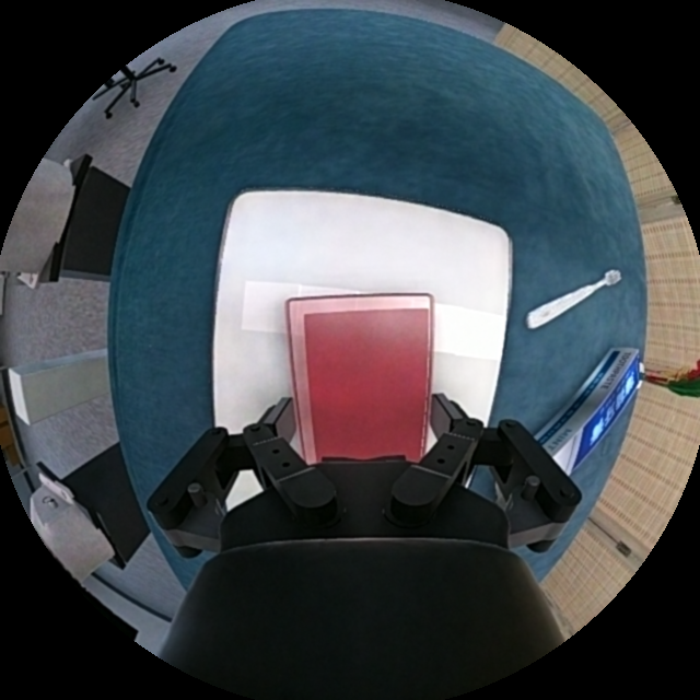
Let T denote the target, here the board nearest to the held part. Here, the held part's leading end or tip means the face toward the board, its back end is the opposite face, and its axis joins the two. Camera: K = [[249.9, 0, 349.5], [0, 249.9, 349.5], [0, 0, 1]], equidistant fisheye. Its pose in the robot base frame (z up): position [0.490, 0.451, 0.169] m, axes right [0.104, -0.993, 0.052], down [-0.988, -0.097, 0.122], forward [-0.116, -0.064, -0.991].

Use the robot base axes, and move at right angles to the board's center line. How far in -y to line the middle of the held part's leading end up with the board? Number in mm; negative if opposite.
+1
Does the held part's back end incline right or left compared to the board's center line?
left
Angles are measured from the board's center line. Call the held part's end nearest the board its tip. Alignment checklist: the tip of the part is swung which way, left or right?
right
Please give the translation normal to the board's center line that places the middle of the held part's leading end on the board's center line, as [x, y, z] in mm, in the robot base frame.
[-1.1, -0.7, 0.0]
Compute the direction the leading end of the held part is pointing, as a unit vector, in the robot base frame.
[0.07, -0.08, -0.99]
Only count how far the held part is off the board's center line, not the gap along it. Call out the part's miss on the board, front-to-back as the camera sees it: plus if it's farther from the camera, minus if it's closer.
-1 mm
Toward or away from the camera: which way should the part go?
Away from the camera
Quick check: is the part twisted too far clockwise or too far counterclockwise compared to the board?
counterclockwise
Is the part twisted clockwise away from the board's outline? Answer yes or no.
No
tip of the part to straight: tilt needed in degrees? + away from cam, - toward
+2°
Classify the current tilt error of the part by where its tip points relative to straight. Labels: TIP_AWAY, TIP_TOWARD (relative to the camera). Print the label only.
TIP_TOWARD
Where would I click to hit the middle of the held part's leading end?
[362, 407]
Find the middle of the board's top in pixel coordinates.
[361, 400]
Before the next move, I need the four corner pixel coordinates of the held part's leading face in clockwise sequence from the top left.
[285, 298], [432, 293], [421, 485], [307, 489]
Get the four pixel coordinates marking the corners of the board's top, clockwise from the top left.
[232, 186], [512, 227], [450, 536], [227, 526]
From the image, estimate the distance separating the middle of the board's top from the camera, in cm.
17.3 cm
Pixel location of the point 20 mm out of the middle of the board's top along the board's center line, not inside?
[364, 411]
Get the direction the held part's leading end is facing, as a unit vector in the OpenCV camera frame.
[0.03, -0.18, 0.98]
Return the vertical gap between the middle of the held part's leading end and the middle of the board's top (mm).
17 mm
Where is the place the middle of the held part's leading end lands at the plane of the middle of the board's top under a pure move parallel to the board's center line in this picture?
[360, 399]
